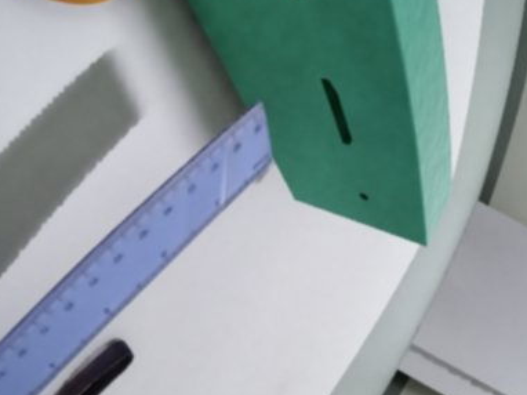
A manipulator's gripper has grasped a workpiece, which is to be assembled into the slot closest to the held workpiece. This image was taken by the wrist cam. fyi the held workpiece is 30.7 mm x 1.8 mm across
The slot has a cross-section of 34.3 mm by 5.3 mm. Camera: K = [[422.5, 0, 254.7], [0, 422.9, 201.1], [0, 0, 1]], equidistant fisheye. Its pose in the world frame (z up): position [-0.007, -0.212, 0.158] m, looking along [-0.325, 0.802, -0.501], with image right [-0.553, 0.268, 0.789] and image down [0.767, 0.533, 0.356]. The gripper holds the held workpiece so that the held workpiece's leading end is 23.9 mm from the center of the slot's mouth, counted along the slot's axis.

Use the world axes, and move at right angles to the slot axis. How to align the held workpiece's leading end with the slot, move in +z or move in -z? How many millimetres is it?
+z, 14 mm
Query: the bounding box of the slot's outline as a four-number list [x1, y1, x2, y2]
[321, 78, 351, 144]
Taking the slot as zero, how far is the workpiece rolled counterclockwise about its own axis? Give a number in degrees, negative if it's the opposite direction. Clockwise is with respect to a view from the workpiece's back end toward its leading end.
-11
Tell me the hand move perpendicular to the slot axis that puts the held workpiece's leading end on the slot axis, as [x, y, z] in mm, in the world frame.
[0.0, 9.4, 13.9]
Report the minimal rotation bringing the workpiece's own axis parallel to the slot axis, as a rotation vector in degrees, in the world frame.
[0, -6, 6]
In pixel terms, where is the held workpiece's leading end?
(268, 131)
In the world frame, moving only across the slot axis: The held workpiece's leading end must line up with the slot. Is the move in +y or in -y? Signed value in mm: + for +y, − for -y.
9
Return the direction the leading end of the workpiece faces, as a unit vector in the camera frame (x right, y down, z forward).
[0.66, -0.66, 0.36]
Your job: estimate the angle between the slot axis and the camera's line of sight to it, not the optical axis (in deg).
55°
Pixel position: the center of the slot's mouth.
(338, 114)
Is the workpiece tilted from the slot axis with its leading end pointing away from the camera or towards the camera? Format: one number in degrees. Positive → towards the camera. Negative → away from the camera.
-2
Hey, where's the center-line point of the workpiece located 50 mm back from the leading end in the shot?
(163, 230)
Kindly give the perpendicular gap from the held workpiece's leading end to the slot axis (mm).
17 mm
